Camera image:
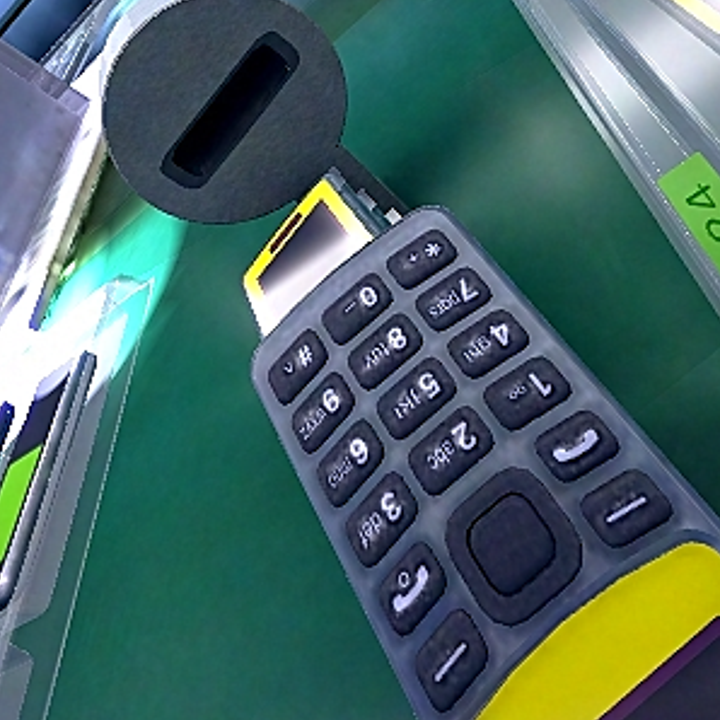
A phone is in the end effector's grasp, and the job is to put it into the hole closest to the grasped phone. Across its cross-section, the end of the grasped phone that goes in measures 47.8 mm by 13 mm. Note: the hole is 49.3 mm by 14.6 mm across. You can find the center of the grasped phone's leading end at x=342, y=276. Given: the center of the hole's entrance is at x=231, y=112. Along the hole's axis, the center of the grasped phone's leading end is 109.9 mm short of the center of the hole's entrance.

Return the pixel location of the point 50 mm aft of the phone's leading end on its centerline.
x=508, y=524
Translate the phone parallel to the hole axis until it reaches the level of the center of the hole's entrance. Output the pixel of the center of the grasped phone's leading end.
x=233, y=111
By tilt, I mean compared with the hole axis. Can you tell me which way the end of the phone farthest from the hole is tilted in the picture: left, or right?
Right
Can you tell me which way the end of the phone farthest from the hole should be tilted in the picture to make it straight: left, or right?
Left
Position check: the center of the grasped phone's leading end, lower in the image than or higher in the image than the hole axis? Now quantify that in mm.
0.0 mm
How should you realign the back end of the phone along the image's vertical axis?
Tilt it up
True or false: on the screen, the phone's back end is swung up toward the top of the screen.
False
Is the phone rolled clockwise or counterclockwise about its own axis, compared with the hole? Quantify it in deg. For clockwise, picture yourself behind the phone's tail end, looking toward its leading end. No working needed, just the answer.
Clockwise, 9.0 deg
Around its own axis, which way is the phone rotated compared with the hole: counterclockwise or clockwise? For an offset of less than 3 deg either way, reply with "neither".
Clockwise
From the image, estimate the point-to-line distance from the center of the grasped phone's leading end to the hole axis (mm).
0.5 mm
